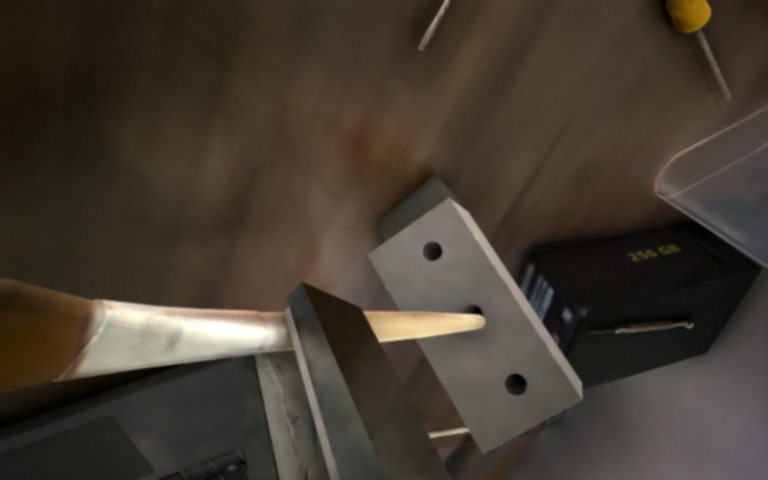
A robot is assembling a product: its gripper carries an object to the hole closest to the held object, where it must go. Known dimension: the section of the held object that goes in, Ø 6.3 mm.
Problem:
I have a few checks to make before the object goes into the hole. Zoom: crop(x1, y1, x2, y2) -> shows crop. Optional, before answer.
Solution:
crop(430, 270, 530, 370)
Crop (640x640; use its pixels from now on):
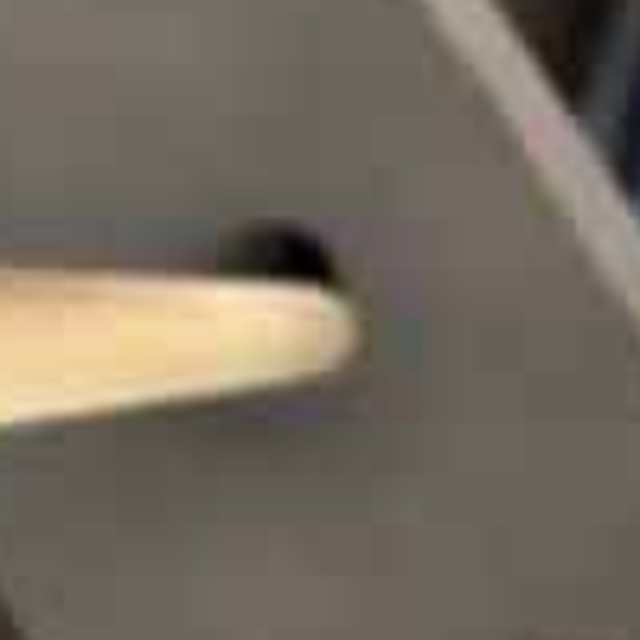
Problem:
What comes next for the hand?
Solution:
Swing the object's back end 8° right, pivoting on its leading end. Shift the object 4.3 mm left and 2.3 mm toward the top of the picture. Then slide it straight in.
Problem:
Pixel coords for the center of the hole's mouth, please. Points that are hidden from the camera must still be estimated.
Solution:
[271, 288]
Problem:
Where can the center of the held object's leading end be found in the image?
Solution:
[320, 330]
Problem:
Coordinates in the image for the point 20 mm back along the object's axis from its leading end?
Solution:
[210, 336]
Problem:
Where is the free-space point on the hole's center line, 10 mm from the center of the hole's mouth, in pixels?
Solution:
[239, 294]
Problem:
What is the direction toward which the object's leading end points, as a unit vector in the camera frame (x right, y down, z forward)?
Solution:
[0.47, 0.12, 0.87]
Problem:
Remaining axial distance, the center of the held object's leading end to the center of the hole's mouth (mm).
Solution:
Hard to tell from nearly end-on: roughly 0 to 19 mm. A side view would help.
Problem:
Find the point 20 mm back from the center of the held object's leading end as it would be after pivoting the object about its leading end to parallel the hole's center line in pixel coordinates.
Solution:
[256, 347]
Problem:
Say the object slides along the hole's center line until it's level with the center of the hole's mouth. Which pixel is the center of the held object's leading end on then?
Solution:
[339, 325]
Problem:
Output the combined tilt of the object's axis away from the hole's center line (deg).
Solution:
8
